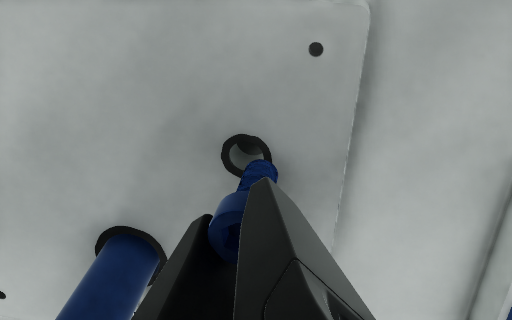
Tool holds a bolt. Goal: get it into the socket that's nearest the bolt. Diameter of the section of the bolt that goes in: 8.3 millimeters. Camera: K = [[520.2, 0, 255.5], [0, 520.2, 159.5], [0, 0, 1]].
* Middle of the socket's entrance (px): (246, 157)
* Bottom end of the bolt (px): (261, 173)
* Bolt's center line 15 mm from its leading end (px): (250, 204)
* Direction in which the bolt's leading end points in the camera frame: [0.16, -0.43, 0.89]
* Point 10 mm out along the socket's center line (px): (238, 176)
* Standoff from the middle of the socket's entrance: 4 mm
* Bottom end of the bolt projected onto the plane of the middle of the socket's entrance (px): (263, 165)
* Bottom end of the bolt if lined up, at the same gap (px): (243, 165)
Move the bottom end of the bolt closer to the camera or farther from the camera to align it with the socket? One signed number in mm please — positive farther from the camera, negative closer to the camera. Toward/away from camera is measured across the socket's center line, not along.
0
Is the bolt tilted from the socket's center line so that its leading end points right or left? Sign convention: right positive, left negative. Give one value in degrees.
1
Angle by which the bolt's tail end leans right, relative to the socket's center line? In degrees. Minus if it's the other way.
-1
